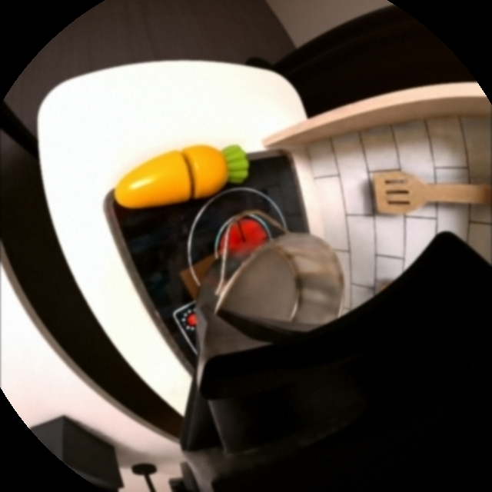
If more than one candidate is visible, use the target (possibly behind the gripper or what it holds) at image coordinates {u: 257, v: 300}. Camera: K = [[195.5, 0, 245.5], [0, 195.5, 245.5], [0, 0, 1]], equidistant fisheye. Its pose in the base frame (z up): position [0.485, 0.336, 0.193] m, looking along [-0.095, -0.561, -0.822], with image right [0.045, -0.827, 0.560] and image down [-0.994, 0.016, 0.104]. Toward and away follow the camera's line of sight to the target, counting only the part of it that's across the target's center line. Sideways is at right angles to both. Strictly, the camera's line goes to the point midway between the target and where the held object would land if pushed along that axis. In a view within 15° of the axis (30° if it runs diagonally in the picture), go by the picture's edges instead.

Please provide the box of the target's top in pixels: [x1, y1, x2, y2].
[109, 154, 319, 409]
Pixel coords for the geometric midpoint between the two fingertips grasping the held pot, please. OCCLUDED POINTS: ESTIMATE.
(208, 311)
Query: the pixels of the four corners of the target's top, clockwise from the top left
(109, 201), (288, 154), (319, 333), (227, 409)
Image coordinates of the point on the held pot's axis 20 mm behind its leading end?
(267, 308)
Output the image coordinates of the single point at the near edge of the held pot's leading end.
(204, 274)
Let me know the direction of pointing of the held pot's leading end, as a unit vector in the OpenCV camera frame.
[-0.50, -0.06, 0.86]
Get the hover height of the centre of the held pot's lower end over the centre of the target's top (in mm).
18 mm
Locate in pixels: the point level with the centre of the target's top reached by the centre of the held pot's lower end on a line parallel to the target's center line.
(242, 295)
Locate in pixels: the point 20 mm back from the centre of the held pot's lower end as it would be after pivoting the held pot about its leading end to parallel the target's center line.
(269, 309)
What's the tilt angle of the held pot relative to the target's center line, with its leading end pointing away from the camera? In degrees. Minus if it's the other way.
5
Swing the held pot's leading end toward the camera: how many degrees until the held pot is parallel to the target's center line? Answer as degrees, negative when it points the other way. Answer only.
5
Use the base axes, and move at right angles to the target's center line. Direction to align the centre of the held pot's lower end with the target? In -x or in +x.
-x
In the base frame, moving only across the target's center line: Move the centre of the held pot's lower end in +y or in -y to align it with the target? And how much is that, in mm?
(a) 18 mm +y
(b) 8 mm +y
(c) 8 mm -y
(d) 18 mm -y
d
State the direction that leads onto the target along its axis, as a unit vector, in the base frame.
[0.00, 0.00, -1.00]
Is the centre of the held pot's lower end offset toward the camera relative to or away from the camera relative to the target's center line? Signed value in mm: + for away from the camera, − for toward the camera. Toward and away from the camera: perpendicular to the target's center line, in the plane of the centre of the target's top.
-20
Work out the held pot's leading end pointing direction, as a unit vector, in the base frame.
[-0.04, -0.07, -1.00]
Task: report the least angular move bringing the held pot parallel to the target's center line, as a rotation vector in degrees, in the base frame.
[4, -2, 0]
